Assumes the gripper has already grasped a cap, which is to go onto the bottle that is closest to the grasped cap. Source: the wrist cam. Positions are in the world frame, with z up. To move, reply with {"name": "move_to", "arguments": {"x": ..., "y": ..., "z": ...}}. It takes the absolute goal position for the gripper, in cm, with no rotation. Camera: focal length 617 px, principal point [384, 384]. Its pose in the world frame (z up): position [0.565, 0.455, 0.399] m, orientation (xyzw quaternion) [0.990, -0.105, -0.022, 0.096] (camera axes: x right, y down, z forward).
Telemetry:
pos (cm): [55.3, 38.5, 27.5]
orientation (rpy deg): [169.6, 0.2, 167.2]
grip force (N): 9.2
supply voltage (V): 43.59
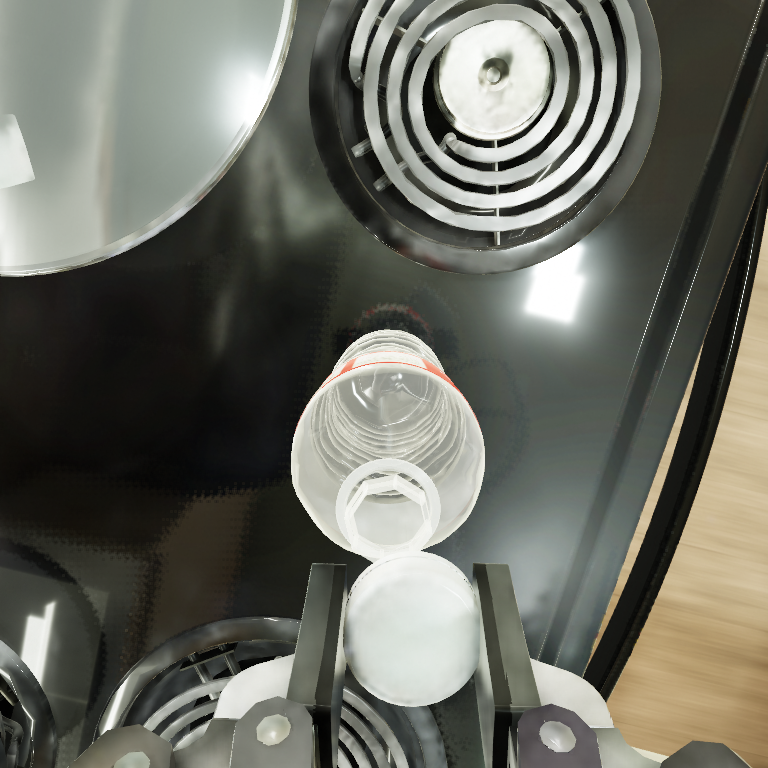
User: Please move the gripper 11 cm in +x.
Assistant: {"name": "move_to", "arguments": {"x": 66.3, "y": 38.5, "z": 27.5}}

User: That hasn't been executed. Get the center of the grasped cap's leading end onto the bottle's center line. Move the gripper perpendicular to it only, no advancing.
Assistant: {"name": "move_to", "arguments": {"x": 54.9, "y": 39.2, "z": 27.5}}
